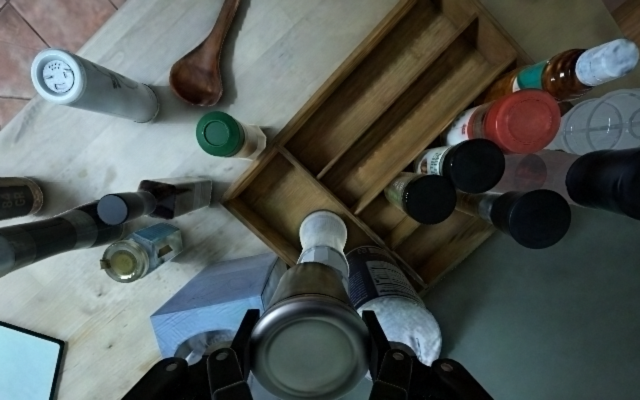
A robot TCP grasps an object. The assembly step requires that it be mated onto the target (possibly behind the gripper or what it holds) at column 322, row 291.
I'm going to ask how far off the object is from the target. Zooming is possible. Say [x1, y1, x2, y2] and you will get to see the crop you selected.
[240, 230, 390, 380]
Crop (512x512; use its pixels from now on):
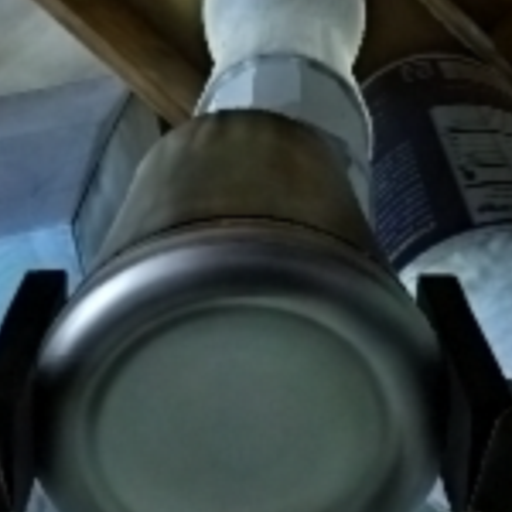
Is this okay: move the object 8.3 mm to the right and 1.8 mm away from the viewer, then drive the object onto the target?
Not yet. Swing the object's rear end 3° to the left and 4° toward the viewer, pivoting on its leading end. Then make that move, and guide it straight on.
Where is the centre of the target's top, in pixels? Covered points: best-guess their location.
[280, 209]
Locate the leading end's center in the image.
[241, 209]
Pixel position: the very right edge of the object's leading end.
[353, 212]
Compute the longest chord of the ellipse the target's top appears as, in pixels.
193
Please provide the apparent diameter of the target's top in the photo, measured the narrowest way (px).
180
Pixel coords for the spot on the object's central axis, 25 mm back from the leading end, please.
[241, 283]
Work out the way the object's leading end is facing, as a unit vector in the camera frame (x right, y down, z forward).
[-0.03, -0.22, 0.98]
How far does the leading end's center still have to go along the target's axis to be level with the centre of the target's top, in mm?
4.6 mm
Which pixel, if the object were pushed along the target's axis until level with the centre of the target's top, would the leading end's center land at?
[242, 198]
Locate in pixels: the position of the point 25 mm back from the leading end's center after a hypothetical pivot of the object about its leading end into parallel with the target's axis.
[234, 274]
